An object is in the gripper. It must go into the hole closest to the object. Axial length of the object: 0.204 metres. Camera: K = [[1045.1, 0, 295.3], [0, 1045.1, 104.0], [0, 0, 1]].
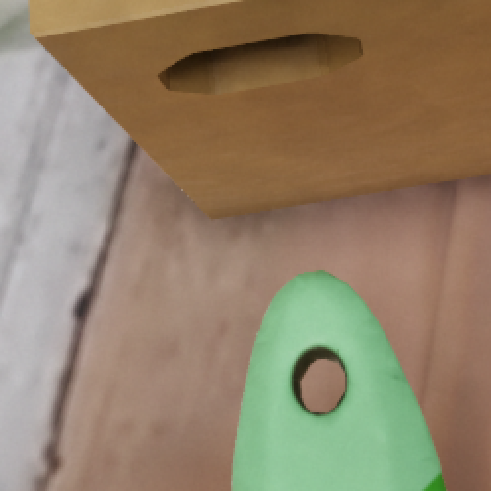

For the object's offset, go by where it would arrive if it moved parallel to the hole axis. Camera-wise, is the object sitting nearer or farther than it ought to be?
farther

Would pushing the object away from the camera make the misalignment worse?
Yes

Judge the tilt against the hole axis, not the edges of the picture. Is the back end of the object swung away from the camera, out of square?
No

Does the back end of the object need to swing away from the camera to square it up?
Yes

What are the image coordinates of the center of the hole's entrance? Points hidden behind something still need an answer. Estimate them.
[261, 65]

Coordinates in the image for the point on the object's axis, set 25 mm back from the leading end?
[334, 462]

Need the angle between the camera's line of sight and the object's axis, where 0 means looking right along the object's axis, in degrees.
70°

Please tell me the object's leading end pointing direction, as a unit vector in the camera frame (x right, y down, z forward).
[-0.11, -0.87, 0.49]

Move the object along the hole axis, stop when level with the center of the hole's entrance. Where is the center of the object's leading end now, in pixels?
[283, 71]
